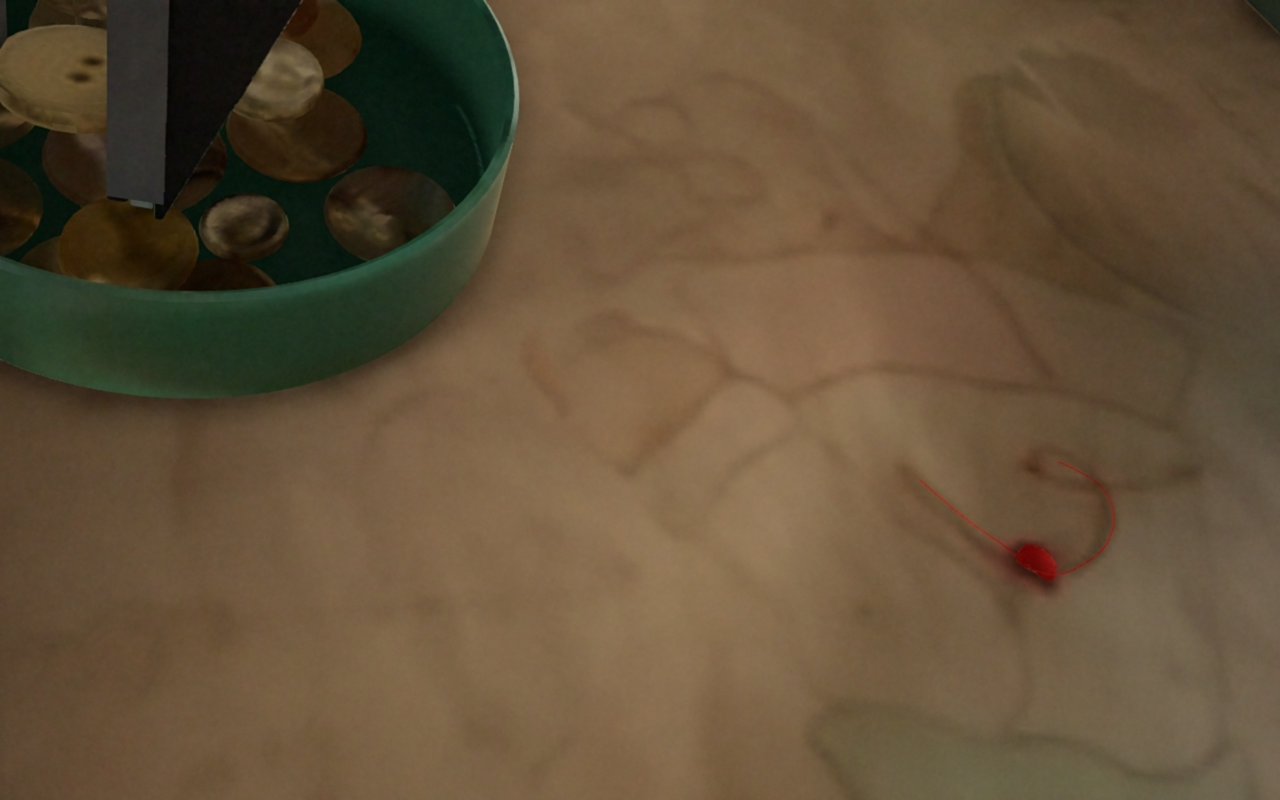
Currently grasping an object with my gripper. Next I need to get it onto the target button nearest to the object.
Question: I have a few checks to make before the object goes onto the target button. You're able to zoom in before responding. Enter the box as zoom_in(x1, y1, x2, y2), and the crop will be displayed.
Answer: zoom_in(0, 0, 400, 400)
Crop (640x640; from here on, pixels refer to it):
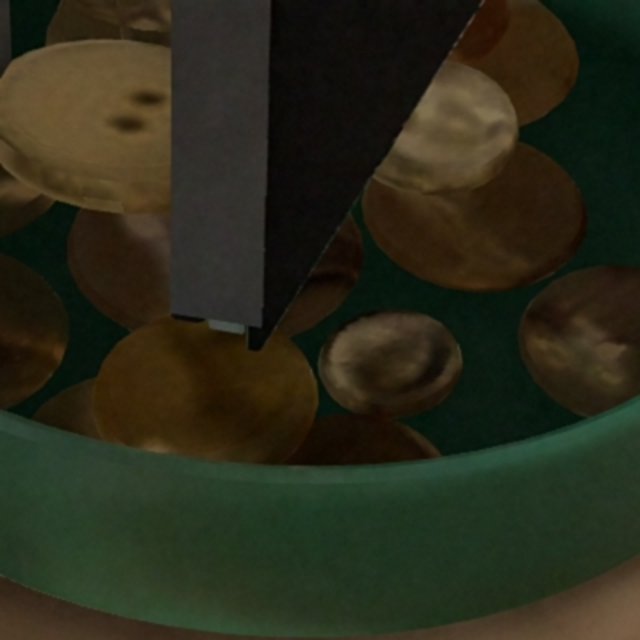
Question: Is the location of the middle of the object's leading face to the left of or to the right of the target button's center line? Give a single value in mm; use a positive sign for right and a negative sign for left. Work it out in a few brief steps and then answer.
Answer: Bottom at (128, 148), target button at (217, 237)
Gap along the axis ≈ 9.9 mm
Pushed straight on, it lands at (140, 243)
Its miss has a component of 76.7 px left
Scale that way ≈ 13.14 px/mm
Offset = 76.7 / 13.14 = 5.8 mm
=> -5.8
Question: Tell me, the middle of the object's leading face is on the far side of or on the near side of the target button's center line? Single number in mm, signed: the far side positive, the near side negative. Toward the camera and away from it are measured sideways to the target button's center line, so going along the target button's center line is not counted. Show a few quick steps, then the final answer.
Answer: Bottom at (128, 148), target button at (217, 237)
Gap along the axis ≈ 9.9 mm
Pushed straight on, it lands at (140, 243)
Its miss has a component of 3.4 px to the near side
Scale that way ≈ 8.63 px/mm
Offset = 3.4 / 8.63 = 0.4 mm
=> -0.4
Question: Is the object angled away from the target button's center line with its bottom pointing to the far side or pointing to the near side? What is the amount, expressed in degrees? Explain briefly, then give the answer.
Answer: If it were straight, the object would be seen about 49° from end-on
It's seen about 54° from end-on
Its rear end leans 54 - 49 = 5° to the far side, so its bottom points to the near side
=> Near side, 5°
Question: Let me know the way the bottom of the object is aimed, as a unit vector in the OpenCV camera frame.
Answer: [-0.23, 0.67, 0.71]
